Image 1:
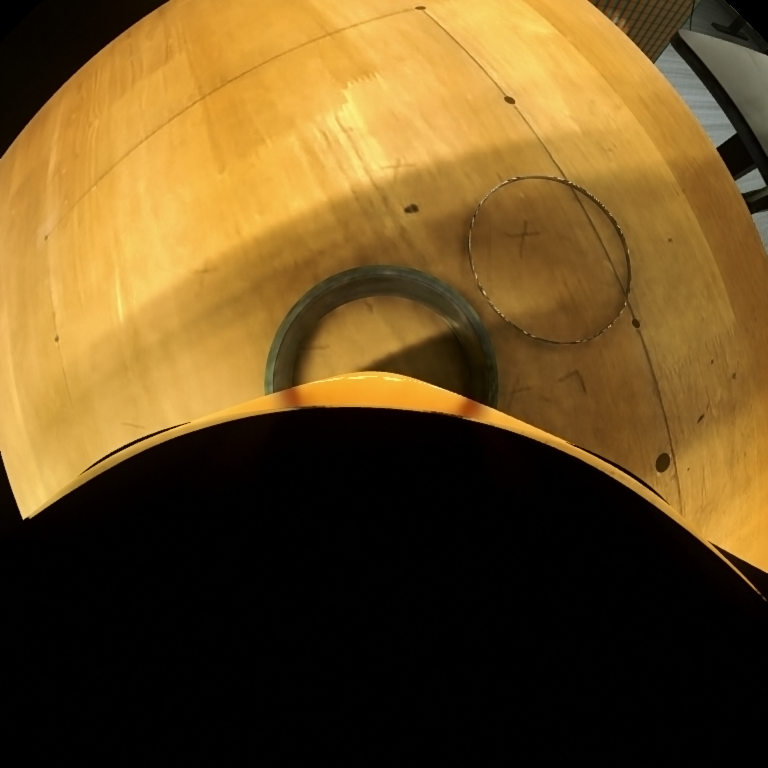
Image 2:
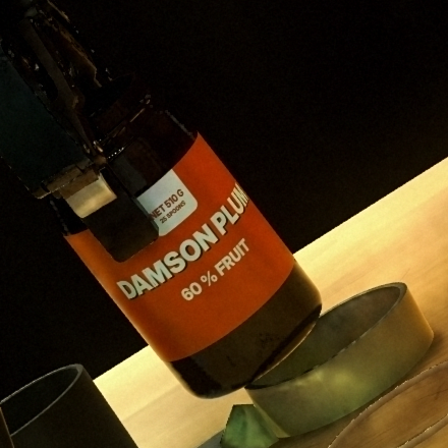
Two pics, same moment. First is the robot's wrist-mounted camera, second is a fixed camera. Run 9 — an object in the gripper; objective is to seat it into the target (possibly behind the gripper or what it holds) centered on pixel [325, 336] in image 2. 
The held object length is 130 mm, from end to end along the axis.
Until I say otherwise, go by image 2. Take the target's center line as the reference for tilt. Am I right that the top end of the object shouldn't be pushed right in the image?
No

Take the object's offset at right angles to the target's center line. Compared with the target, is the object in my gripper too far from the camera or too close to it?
It's too far from the camera.

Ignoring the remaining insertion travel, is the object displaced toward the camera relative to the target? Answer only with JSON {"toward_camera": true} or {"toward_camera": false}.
{"toward_camera": false}

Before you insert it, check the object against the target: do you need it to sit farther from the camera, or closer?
Closer

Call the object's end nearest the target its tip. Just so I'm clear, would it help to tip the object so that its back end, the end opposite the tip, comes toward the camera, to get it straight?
No

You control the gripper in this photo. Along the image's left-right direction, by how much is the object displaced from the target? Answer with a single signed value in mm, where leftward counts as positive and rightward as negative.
+26.5 mm

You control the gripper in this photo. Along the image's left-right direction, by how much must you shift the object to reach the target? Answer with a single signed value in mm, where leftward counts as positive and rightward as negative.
-26.5 mm
